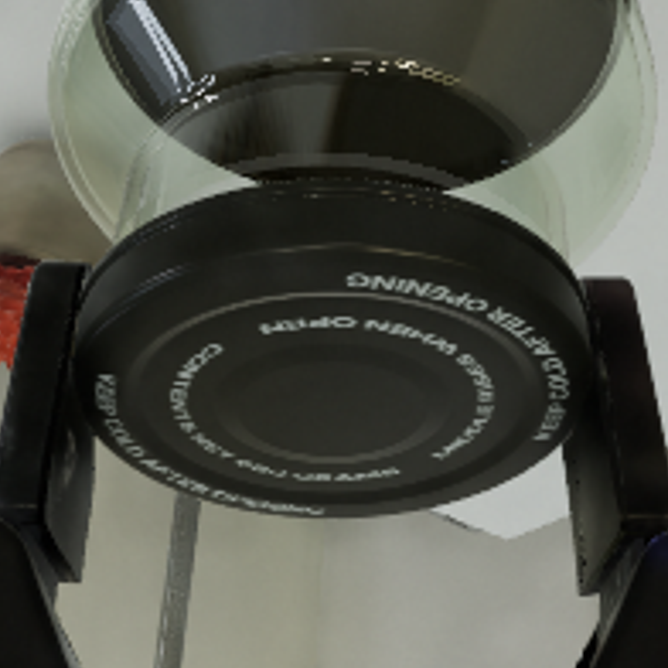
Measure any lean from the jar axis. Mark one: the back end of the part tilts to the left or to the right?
right
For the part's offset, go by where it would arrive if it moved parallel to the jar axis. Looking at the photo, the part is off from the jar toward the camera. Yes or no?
No
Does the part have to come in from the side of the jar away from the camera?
Yes
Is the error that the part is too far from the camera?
Yes
